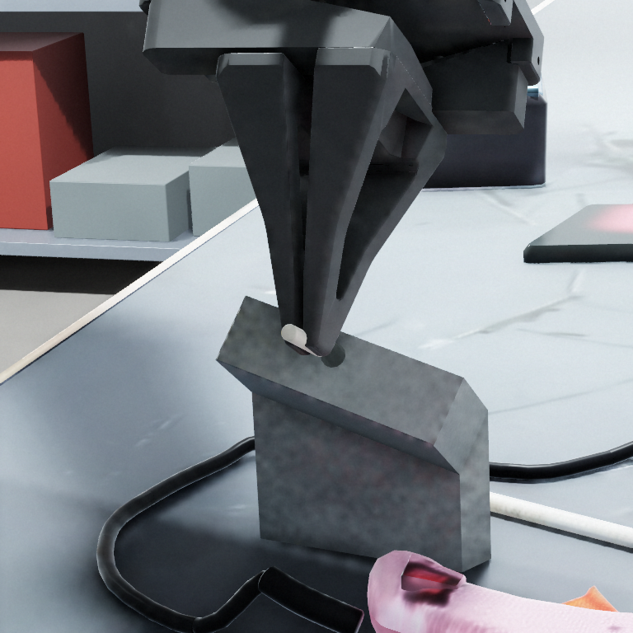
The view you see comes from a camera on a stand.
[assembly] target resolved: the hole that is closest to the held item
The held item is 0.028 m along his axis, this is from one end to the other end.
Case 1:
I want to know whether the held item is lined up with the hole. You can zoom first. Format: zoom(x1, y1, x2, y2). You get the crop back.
zoom(270, 310, 370, 410)
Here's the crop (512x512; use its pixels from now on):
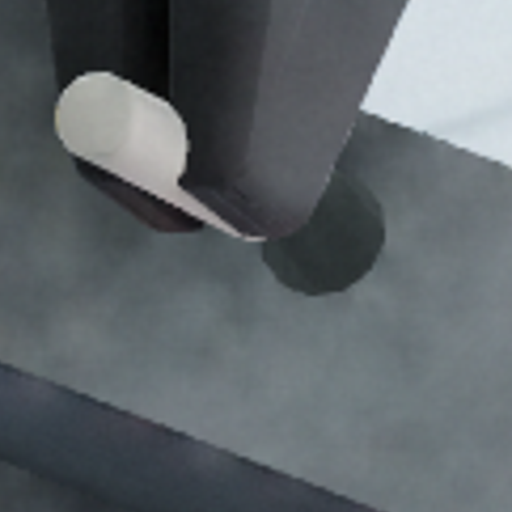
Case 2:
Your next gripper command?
Tilt the held item's back end 2° to the right and 7° toward the top of the picture, pivoting on its leading end. Move the held item 1.6 mm toward the top of the picture. Then push it straight in.
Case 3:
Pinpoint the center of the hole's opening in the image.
(322, 232)
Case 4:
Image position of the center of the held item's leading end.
(259, 201)
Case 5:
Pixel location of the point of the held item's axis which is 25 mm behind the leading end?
(113, 124)
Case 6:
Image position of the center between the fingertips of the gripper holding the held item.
(186, 214)
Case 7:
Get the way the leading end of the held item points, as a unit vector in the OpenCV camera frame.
[0.30, 0.17, 0.94]
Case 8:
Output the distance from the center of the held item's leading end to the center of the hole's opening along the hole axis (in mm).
11.3 mm
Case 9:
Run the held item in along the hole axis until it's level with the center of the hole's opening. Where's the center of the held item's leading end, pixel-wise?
(315, 260)
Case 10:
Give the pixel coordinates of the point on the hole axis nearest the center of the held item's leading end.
(266, 173)
